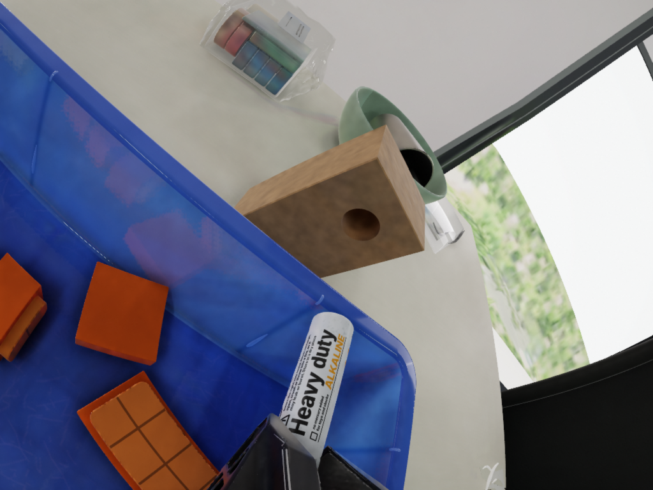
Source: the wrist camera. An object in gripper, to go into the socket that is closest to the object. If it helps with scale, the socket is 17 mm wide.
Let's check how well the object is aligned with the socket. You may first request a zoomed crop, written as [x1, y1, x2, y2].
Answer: [80, 130, 440, 490]
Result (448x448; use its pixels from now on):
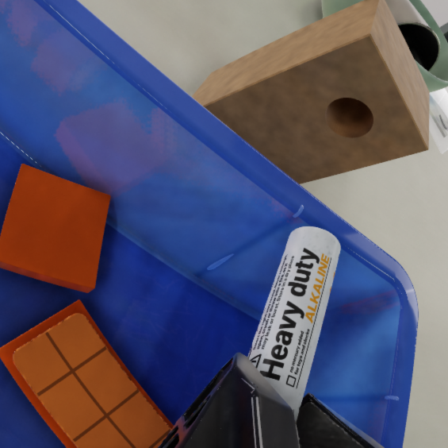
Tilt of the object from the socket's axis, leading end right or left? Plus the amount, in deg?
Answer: left, 0.3°
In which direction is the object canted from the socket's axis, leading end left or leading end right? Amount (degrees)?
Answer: left, 0.3°
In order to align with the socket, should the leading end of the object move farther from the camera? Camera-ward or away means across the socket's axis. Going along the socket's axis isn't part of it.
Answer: no
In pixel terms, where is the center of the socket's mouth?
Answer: (349, 118)
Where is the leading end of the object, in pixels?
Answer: (315, 241)
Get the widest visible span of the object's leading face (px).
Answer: 53 px
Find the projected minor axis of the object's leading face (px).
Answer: 30 px
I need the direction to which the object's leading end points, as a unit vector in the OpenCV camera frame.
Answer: [0.24, -0.63, 0.74]
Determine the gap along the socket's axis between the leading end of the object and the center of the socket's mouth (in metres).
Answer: 0.0495 m
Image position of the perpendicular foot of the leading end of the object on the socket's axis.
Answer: (316, 231)
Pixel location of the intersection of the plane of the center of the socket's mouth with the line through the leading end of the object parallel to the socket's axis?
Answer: (347, 128)
